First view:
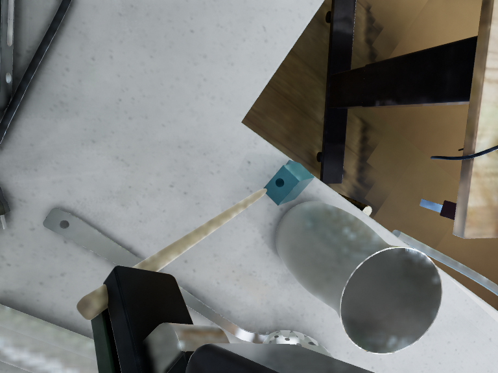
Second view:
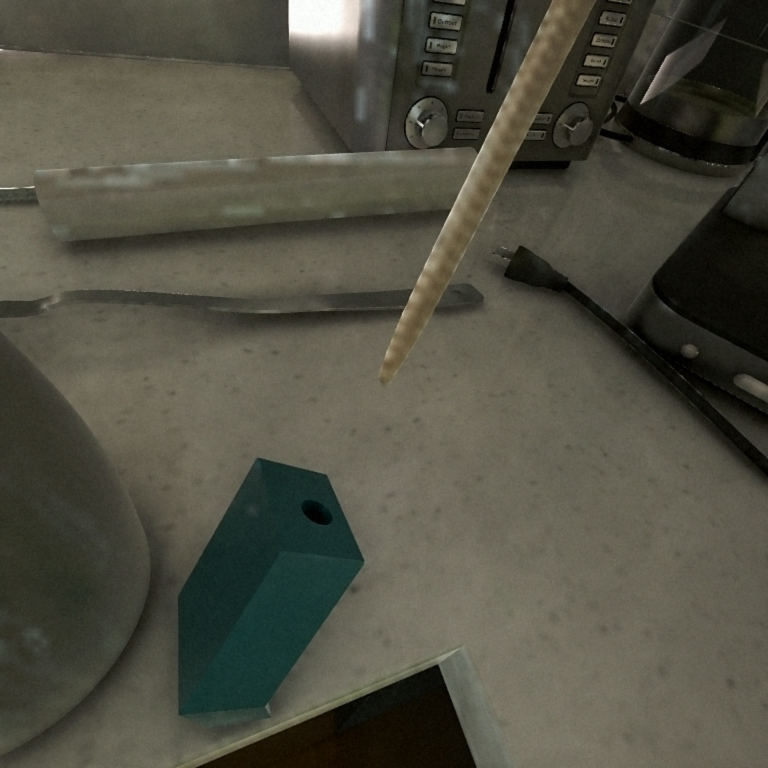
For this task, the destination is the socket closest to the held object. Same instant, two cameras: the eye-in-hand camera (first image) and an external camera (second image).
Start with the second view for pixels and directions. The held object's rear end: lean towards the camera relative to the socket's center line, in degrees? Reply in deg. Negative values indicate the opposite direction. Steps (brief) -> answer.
If it were straight, the held object would be seen about 77° from end-on
It's seen about 68° from end-on
Its rear end leans 77 - 68 = 9° closer to the camera, so its leading end points farther from the camera
=> 9
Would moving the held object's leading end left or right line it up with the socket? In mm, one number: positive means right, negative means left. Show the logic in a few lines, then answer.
Leading end at [382, 382], socket at [317, 512]
Gap along the axis ≈ 33.9 mm
Pushed straight in, it lands at [305, 505]
Its miss has a component of 13.3 px left
Scale that way ≈ 4.39 px/mm
Offset = 13.3 / 4.39 = 3.0 mm
=> 3.0
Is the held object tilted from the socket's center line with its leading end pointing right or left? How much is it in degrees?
Right, 5°
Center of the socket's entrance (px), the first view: [279, 182]
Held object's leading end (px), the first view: [265, 189]
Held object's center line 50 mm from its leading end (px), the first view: [248, 201]
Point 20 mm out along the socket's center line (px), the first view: [271, 184]
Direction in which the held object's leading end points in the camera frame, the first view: [0.27, -0.14, 0.95]
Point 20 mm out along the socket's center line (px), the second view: [361, 442]
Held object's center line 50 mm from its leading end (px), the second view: [507, 132]
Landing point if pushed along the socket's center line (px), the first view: [280, 186]
